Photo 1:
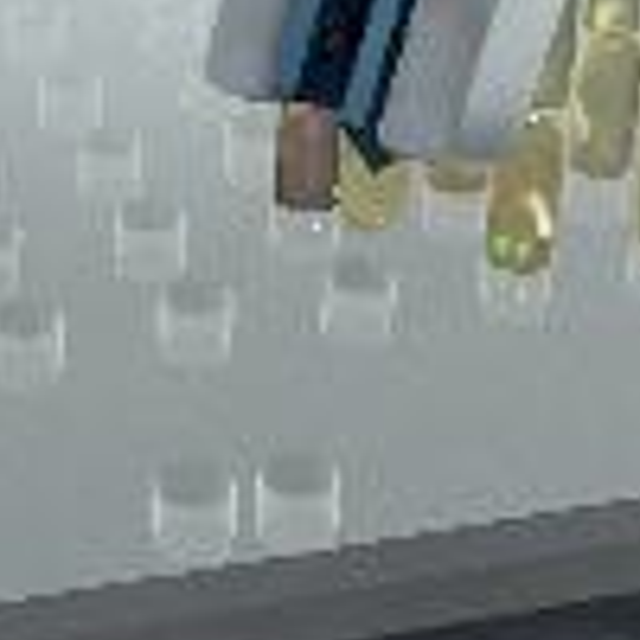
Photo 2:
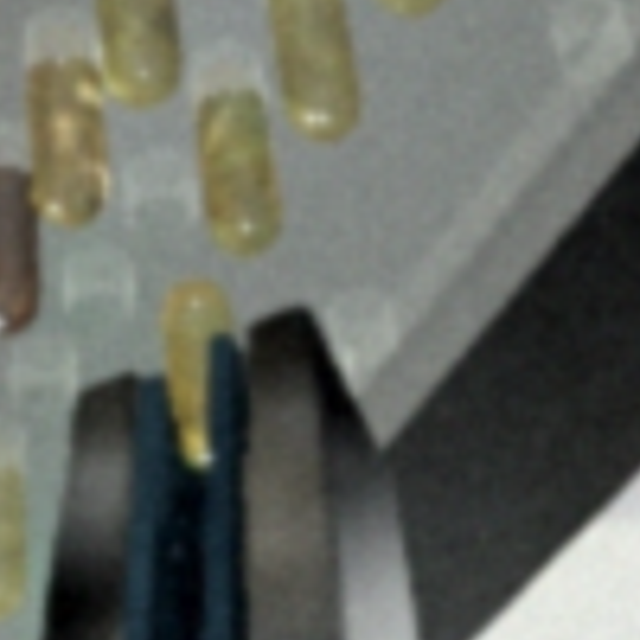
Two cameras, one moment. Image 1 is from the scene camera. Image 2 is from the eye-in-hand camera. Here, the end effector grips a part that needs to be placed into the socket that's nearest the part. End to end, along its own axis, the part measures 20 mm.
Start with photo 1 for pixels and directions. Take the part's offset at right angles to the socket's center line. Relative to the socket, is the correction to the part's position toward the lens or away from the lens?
Away from the lens
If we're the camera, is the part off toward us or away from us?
toward us
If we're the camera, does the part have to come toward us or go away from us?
away from us
